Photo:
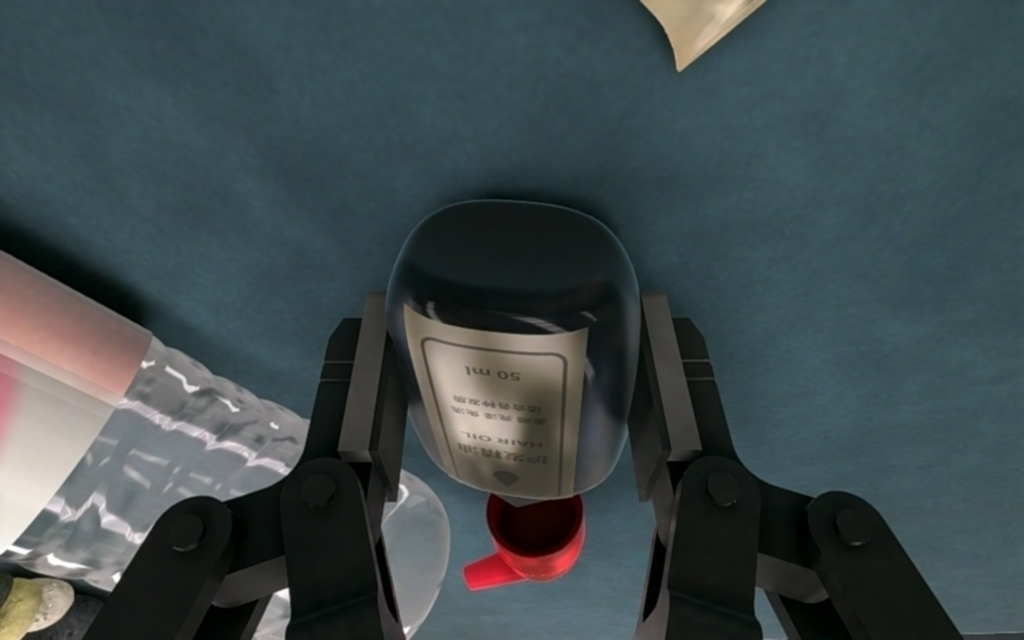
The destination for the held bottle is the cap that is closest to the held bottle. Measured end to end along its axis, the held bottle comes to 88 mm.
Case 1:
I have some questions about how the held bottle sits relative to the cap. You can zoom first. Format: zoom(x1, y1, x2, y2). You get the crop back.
zoom(360, 270, 730, 640)
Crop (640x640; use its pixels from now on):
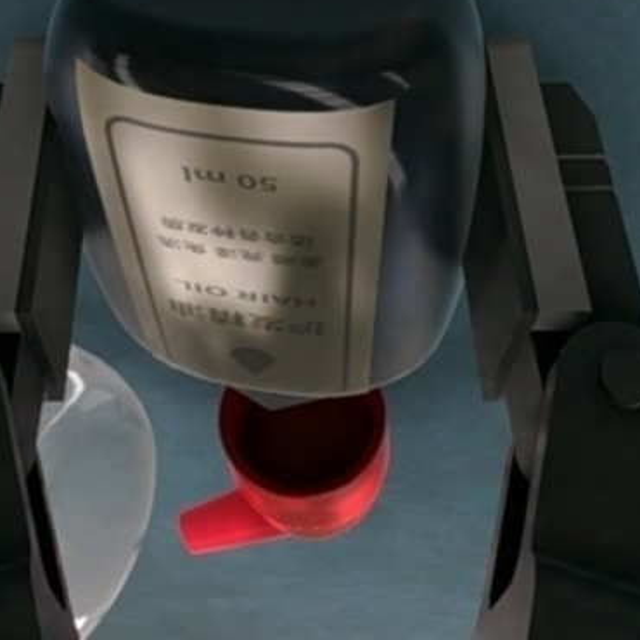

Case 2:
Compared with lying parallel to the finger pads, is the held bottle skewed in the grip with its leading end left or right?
Right

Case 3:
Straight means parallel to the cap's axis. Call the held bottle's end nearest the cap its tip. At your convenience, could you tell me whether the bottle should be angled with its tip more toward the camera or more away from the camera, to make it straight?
Toward

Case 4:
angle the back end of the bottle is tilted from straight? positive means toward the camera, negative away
+5°

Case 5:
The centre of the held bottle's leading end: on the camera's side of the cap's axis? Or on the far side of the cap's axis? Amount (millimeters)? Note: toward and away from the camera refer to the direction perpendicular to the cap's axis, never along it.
1.6 mm to the far side

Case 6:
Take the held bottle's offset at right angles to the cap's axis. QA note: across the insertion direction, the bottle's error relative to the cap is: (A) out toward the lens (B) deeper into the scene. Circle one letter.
B

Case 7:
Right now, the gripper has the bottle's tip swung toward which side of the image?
Left

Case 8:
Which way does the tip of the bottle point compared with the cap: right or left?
Left
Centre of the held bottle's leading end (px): (283, 334)
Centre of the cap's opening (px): (301, 412)
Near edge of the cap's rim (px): (317, 485)
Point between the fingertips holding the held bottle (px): (270, 110)
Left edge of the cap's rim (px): (228, 429)
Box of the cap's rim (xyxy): [228, 345, 374, 486]
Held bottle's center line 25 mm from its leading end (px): (278, 263)
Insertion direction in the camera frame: [0.12, 0.66, 0.74]
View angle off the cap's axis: 24°
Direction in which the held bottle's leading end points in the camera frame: [0.05, 0.60, 0.80]
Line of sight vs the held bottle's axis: 24°
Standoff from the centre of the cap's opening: 27.5 mm
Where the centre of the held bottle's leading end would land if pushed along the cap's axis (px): (299, 404)
